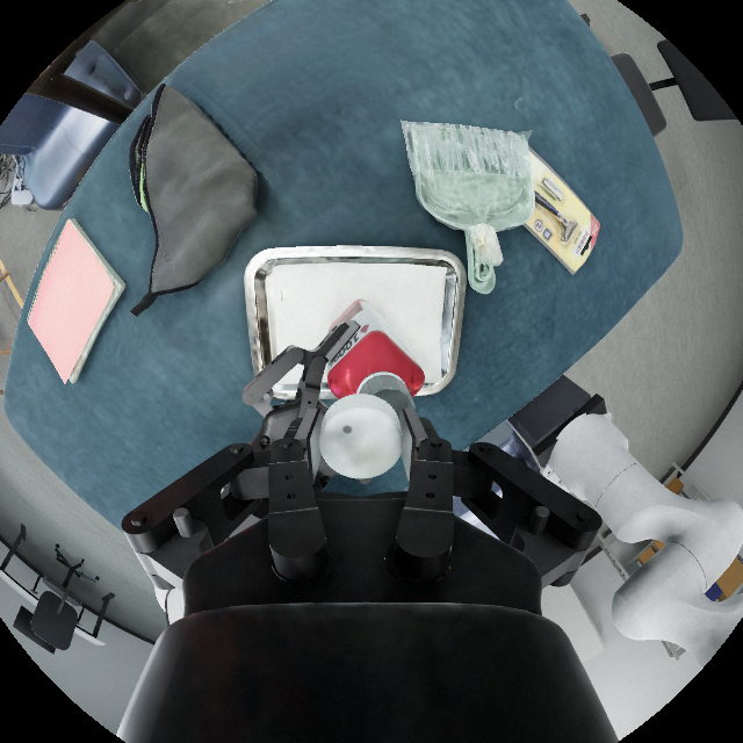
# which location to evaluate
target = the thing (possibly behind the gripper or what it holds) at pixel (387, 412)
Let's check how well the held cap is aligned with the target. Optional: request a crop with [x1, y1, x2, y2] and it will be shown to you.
[240, 310, 450, 520]
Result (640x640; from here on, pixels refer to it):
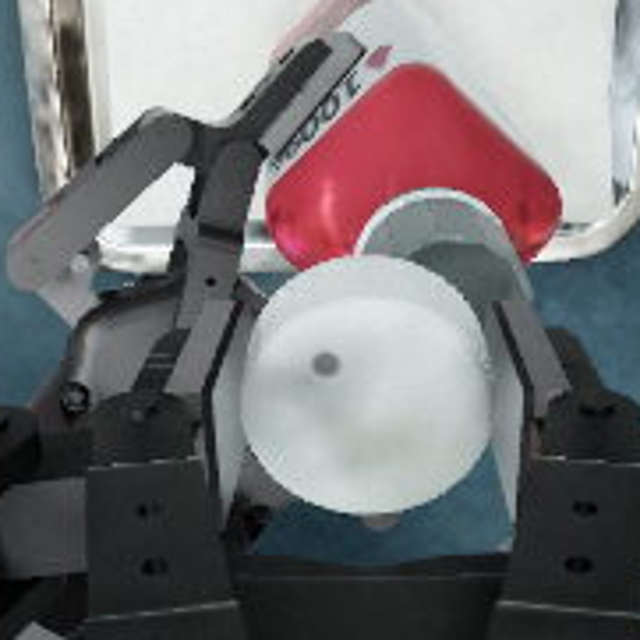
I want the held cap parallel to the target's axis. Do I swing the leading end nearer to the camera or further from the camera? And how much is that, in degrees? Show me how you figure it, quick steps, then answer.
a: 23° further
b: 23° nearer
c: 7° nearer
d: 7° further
If it were straight, the held cap would be seen about 36° from end-on
It's seen about 29° from end-on
Its rear end leans 36 - 29 = 7° nearer to the camera, so its leading end points further from the camera
Final answer: c
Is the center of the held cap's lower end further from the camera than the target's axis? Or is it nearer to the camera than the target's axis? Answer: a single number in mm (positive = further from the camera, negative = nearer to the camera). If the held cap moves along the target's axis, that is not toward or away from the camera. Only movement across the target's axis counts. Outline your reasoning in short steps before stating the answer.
Leading end at x=367, y=362, target at x=448, y=311
Gap along the axis ≈ 25.4 mm
Pushed straight on, it lands at x=355, y=287
Its miss has a component of 43.6 px nearer to the camera
Scale that way ≈ 4.25 px/mm
Offset = 43.6 / 4.25 = 10.3 mm
Final answer: -10.3
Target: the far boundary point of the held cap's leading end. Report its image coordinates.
x=391, y=457
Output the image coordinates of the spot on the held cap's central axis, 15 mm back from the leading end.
x=368, y=407
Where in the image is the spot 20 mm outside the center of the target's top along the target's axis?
x=465, y=368
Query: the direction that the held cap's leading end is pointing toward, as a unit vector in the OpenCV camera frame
[-0.05, -0.31, 0.95]
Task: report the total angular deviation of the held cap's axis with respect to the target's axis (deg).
8°
